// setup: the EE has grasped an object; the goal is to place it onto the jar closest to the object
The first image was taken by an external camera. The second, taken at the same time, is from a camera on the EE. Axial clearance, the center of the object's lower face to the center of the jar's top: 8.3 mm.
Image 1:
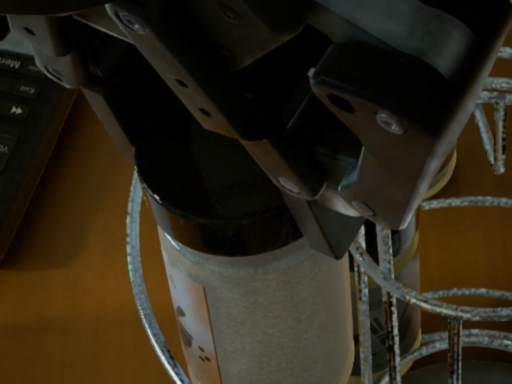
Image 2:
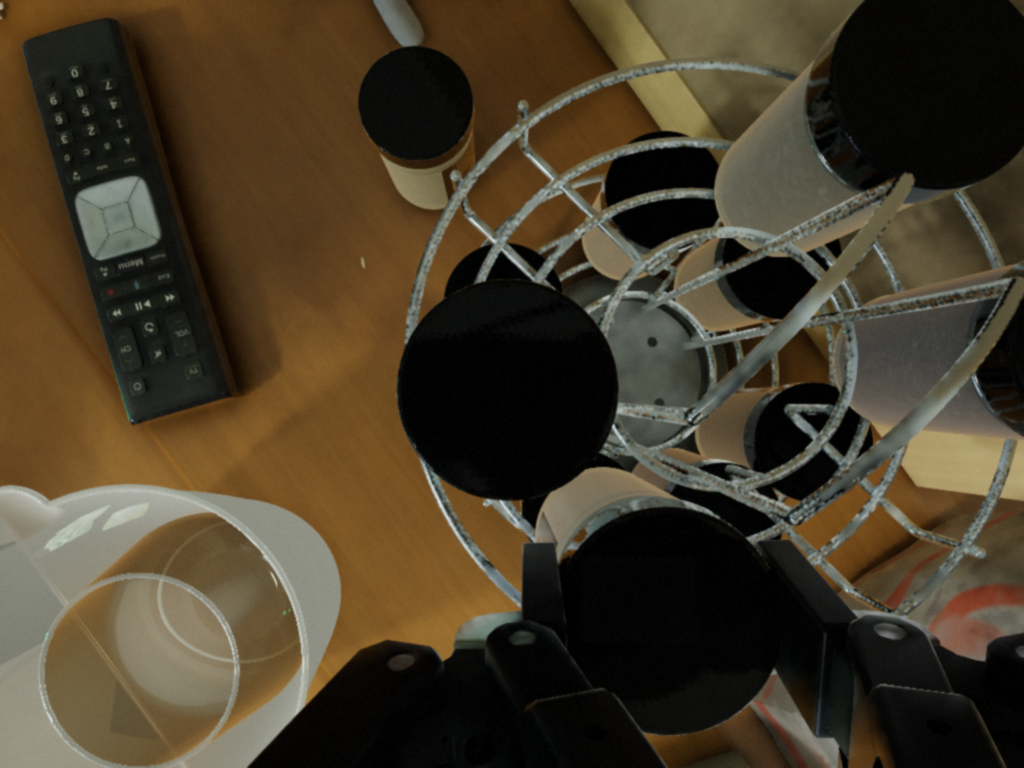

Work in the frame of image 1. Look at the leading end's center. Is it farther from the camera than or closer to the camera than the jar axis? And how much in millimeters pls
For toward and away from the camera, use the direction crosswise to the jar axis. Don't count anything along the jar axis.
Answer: 0.5 mm closer

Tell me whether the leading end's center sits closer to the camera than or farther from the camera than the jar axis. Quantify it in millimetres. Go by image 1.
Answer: 0.5 mm closer

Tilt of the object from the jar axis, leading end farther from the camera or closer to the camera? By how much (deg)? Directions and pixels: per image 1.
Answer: 1.7 degrees closer

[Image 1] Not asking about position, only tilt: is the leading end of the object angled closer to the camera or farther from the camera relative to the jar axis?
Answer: Closer
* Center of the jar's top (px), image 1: [247, 192]
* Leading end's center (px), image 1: [244, 172]
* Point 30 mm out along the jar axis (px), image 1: [235, 109]
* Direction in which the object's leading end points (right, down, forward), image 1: [0.14, 0.59, 0.79]
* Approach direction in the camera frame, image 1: [0.08, 0.58, 0.81]
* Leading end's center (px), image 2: [657, 603]
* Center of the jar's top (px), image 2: [648, 591]
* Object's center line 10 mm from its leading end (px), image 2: [665, 618]
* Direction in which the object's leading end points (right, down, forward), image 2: [0.04, 0.00, 1.00]
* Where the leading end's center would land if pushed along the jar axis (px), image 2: [649, 593]
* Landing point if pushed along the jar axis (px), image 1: [248, 194]
